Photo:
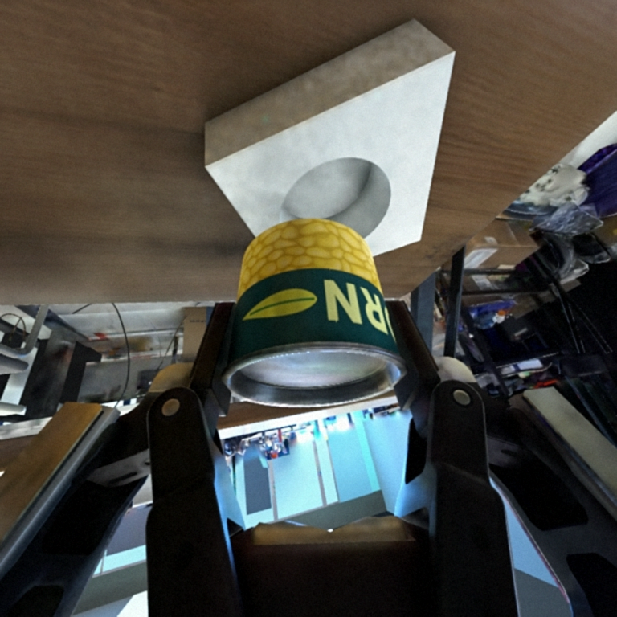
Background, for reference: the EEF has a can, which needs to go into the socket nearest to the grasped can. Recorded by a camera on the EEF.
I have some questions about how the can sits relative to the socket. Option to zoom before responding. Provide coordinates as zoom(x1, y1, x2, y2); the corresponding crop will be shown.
zoom(60, 70, 440, 450)
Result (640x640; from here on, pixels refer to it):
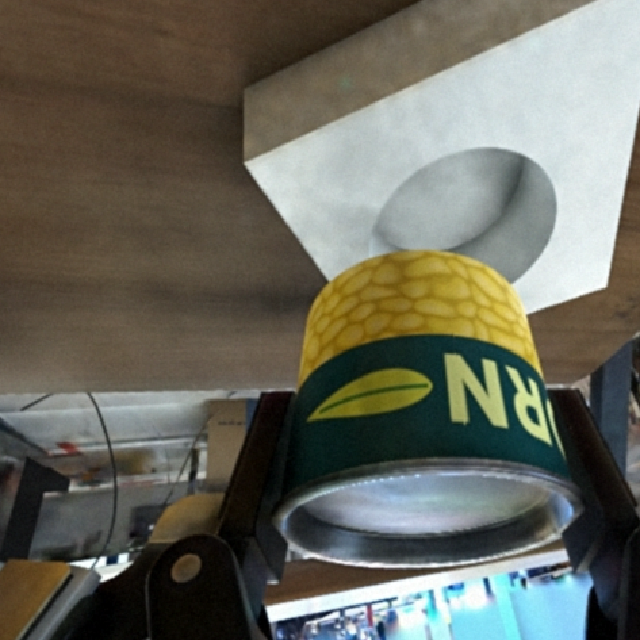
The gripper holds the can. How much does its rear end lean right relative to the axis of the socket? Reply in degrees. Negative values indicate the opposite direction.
-7
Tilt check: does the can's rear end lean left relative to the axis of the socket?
Yes
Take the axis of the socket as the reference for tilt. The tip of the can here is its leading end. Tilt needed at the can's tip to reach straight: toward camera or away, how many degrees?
Toward, 8°
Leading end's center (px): [417, 341]
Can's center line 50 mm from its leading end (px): [426, 506]
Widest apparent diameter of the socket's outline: 199 px
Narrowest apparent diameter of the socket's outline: 146 px
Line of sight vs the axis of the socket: 44°
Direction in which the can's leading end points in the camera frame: [-0.04, -0.83, 0.56]
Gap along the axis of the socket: 36.0 mm
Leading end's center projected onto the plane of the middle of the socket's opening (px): [396, 256]
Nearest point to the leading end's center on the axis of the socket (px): [493, 327]
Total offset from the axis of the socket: 23.2 mm
